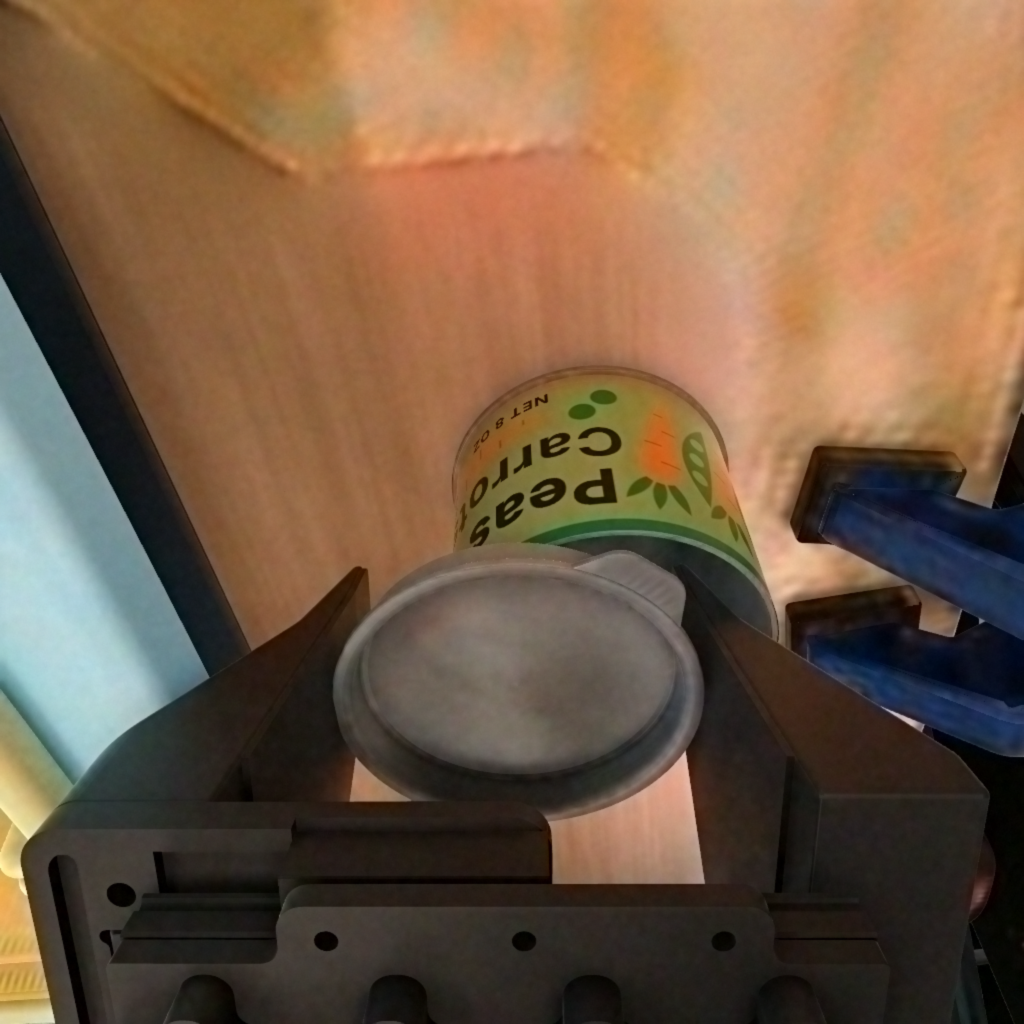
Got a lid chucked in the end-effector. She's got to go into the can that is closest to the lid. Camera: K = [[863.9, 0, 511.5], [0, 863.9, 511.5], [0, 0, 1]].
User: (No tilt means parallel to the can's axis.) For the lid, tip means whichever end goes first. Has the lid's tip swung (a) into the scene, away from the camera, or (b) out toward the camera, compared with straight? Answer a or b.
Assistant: a

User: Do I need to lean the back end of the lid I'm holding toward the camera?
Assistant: No.

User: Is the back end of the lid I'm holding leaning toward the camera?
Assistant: Yes.

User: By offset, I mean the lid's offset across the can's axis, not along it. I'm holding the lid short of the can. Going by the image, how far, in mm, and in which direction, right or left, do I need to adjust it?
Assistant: 17.8 mm, right

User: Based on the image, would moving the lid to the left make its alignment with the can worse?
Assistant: Yes

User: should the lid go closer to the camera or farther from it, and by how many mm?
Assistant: farther from the camera, 4.5 mm

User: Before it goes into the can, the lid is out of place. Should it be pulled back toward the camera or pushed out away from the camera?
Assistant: Pushed out

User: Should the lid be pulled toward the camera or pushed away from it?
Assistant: pushed
